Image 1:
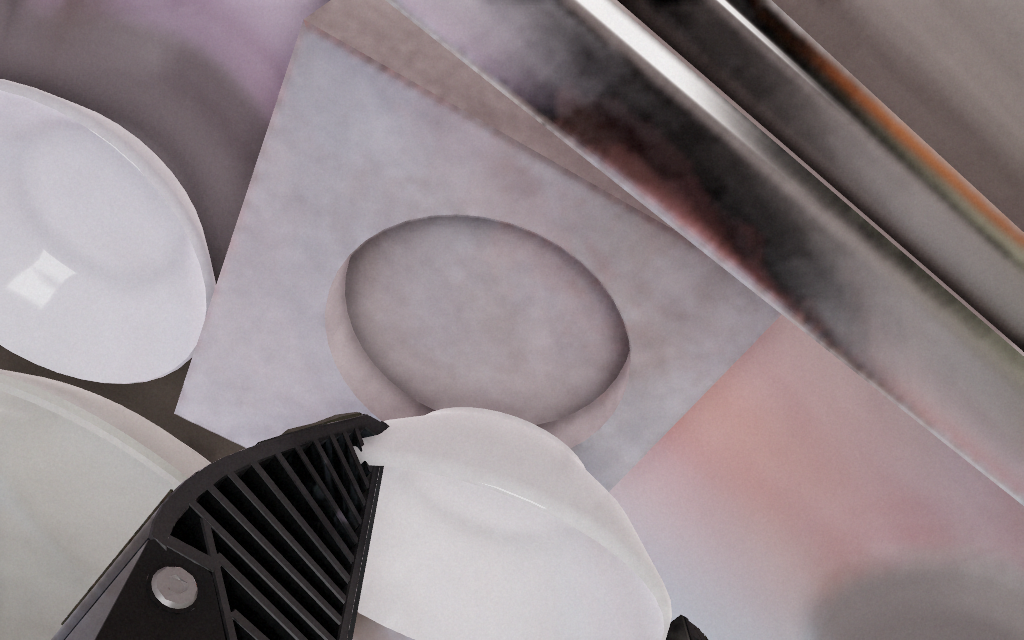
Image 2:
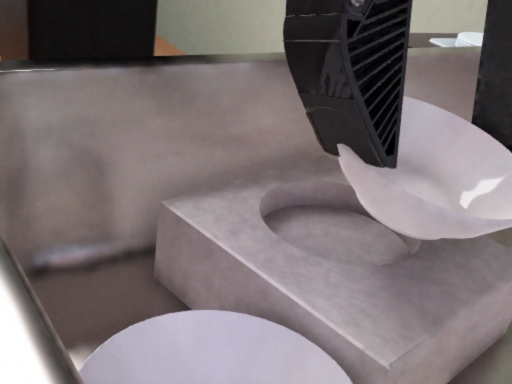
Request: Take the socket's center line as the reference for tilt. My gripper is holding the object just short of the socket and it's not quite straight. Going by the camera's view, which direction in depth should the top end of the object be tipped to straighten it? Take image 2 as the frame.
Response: Away from the camera
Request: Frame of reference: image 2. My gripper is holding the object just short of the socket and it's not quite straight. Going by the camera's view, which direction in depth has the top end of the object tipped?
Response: Toward the camera
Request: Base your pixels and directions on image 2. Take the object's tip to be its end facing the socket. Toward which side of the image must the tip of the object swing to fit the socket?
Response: Right
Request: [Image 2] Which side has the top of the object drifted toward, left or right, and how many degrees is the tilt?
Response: Right, 11°
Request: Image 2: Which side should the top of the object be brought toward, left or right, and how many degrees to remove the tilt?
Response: Left, 11°
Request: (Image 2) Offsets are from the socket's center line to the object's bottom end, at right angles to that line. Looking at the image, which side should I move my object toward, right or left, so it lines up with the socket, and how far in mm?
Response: Left, 19.9 mm
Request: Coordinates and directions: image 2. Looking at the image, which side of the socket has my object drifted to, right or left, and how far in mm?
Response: Right, 19.9 mm
